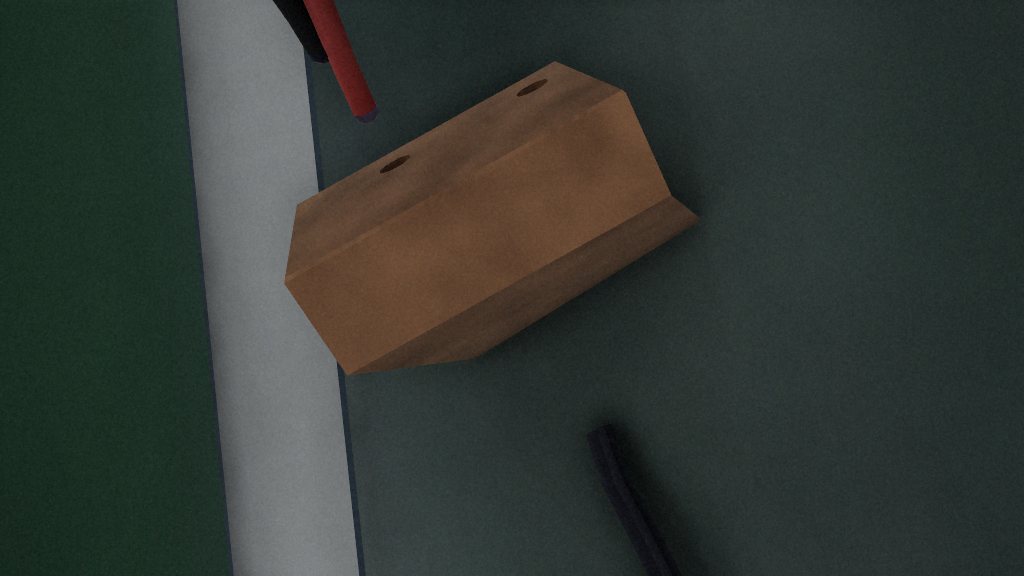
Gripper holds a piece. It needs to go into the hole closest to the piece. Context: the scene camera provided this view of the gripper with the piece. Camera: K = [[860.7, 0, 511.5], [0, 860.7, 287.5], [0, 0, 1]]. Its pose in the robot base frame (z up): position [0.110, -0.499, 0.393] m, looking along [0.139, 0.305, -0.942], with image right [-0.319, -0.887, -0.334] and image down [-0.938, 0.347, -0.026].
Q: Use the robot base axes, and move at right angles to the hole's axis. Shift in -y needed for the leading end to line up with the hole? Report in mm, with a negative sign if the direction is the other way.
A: -0.3
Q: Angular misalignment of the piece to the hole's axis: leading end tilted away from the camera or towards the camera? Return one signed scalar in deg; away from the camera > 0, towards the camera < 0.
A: 19
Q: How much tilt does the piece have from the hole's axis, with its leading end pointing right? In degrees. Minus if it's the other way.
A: -3
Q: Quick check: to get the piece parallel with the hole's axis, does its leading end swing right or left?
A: right
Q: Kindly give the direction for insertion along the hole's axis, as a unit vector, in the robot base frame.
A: [-0.84, 0.00, -0.54]
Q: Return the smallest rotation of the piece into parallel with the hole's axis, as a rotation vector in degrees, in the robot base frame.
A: [-5, 16, 8]
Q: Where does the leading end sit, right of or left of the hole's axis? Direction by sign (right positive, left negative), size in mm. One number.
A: 0.2
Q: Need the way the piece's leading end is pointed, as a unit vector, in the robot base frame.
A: [-0.65, 0.17, -0.74]
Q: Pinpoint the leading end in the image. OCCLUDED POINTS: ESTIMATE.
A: [370, 121]
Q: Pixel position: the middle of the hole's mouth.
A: [394, 164]
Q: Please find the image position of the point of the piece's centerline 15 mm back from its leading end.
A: [338, 57]
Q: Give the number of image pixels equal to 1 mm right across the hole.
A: 4.8
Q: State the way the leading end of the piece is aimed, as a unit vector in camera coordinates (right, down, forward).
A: [0.31, 0.68, 0.66]
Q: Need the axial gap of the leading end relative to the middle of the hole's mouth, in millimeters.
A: 10.2 mm
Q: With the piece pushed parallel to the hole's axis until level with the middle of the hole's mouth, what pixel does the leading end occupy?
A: [395, 163]
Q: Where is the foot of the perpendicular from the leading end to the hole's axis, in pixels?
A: [369, 121]
